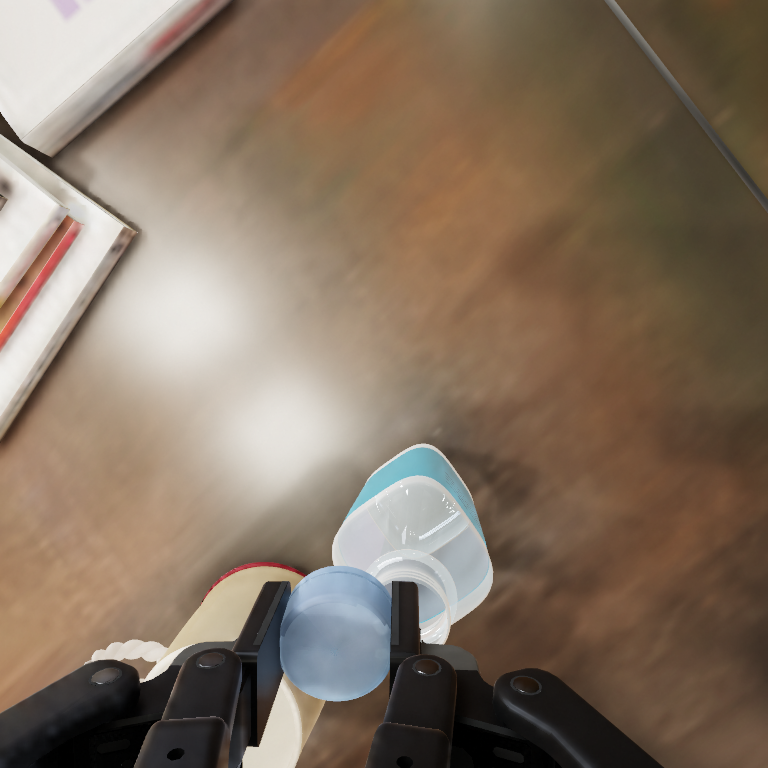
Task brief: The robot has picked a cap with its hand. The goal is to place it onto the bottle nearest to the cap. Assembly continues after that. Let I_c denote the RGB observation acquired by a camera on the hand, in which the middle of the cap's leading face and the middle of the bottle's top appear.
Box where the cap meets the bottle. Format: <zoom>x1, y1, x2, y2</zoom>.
<zoom>160, 388, 540, 768</zoom>
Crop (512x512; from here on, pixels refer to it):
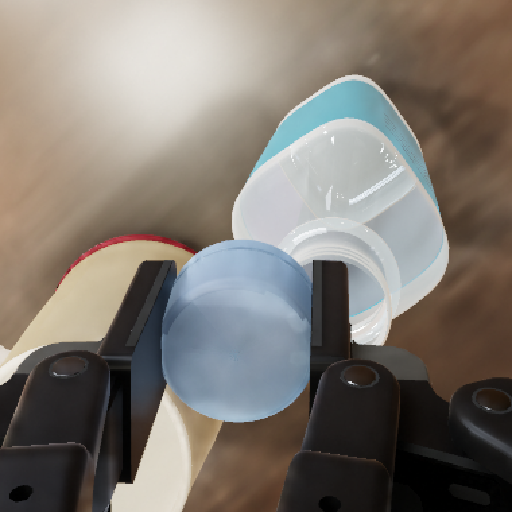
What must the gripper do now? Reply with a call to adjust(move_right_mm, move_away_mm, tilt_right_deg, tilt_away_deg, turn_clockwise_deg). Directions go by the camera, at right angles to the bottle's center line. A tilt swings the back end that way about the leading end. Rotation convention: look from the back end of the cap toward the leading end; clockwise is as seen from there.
adjust(18.5, 1.7, -6, -6, 0)
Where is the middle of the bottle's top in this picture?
[330, 314]
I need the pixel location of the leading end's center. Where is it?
[243, 306]
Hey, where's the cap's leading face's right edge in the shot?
[316, 321]
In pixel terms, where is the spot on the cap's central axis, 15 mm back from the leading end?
[236, 352]
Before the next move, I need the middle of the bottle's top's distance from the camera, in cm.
18.2 cm
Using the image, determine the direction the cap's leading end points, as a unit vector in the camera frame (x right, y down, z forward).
[0.02, -0.17, 0.99]
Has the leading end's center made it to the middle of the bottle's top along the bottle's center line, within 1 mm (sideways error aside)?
no
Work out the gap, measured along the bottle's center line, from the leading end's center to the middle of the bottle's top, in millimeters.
10 mm
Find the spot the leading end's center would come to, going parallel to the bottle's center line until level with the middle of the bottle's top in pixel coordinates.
[251, 285]
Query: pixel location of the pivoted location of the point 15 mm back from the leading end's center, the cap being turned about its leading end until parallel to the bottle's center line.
[230, 342]
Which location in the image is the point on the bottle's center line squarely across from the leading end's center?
[327, 337]
